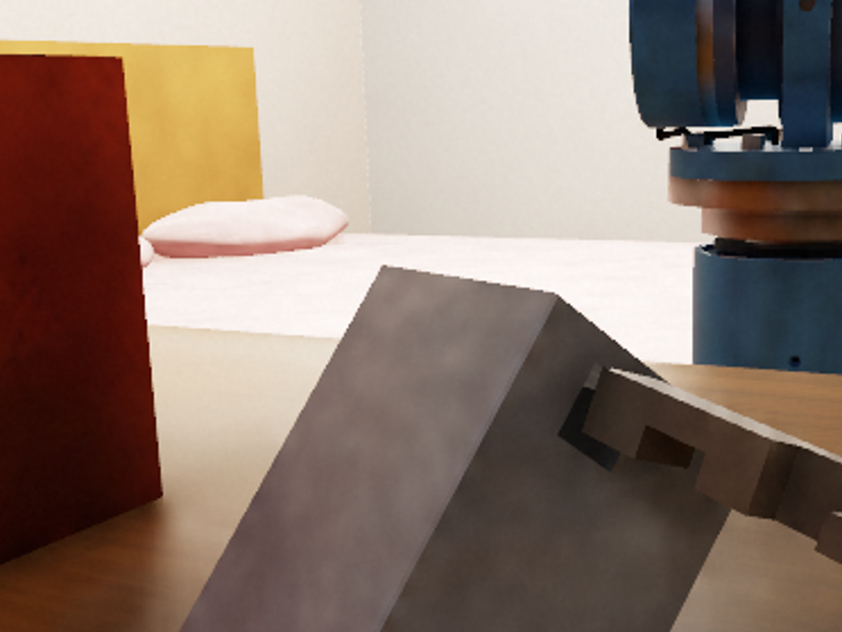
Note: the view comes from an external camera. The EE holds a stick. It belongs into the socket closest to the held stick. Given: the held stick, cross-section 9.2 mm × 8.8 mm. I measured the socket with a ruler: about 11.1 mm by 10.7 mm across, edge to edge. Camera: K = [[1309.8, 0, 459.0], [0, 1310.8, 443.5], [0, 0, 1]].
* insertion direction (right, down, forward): [-0.56, -0.19, 0.80]
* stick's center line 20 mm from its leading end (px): [722, 453]

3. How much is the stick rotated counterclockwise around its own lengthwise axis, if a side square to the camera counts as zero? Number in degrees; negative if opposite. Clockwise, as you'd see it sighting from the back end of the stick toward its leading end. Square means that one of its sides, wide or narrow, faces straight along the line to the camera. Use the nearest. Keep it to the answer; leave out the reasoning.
10

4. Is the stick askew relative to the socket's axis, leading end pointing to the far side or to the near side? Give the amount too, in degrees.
far side, 1°
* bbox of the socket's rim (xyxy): [557, 362, 647, 472]
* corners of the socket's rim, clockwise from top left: [595, 362], [647, 402], [610, 472], [557, 435]
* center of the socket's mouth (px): [603, 418]
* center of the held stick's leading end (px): [618, 405]
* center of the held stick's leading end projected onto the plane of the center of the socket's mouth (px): [608, 402]

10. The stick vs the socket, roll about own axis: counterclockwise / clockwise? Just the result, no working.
counterclockwise

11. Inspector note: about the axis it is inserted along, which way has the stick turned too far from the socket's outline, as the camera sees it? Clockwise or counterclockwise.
counterclockwise
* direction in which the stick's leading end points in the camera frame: [-0.51, -0.31, 0.80]
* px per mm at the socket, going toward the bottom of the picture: 7.7

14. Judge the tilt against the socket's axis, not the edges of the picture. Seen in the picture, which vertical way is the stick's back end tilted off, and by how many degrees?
Down, 7°

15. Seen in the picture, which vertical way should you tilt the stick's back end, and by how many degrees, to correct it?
Up, 7°
